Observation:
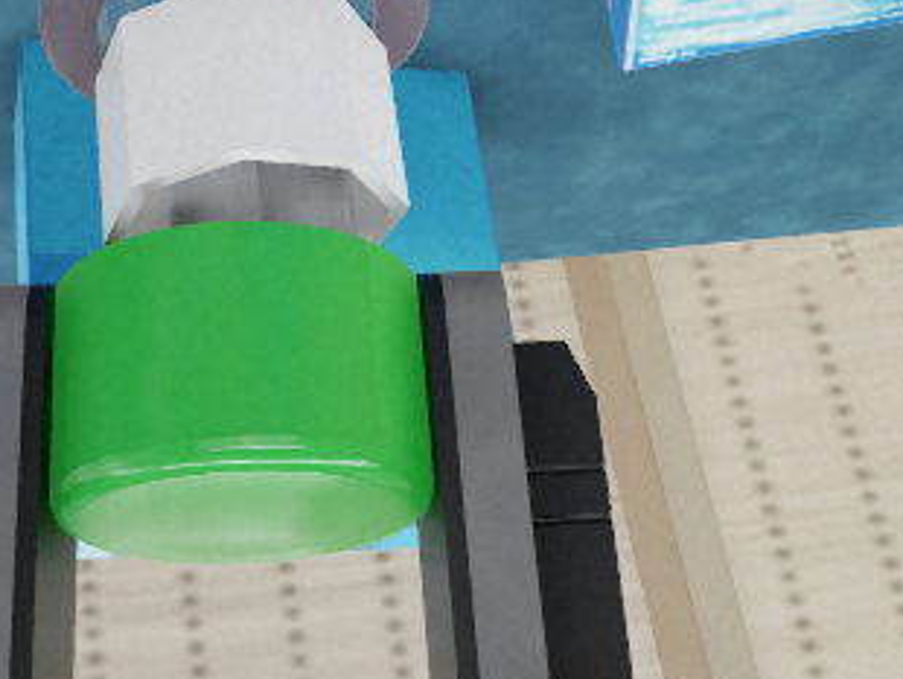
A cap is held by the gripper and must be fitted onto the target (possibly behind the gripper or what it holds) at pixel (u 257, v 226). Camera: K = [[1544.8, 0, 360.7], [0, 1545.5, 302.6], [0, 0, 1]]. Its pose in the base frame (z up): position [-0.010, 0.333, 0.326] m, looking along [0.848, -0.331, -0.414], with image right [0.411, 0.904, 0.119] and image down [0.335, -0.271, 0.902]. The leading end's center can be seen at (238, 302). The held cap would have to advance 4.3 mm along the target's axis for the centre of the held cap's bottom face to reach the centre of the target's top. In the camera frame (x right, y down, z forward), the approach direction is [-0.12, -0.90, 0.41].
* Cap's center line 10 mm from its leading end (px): (241, 414)
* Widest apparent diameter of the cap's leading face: 365 px
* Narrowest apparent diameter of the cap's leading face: 147 px
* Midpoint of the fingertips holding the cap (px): (242, 388)
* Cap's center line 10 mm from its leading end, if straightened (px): (248, 412)
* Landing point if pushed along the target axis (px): (234, 257)
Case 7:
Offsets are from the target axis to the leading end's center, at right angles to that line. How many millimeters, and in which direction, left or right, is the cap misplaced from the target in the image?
2.2 mm, left
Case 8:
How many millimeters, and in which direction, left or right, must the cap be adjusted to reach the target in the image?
2.2 mm, right
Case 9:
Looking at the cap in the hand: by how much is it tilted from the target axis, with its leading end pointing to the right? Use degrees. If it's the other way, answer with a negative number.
+3.4
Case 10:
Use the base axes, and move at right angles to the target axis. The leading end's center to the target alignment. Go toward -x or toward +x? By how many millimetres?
3.8 mm -x
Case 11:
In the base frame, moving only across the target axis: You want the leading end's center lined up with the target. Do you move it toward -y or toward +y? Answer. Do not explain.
+y
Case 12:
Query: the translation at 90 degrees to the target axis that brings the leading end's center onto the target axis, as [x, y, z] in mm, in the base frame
[-3.8, 4.3, 0.0]
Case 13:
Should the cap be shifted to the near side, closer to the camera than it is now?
Yes
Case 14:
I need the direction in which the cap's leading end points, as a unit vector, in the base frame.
[0.01, 0.06, -1.00]
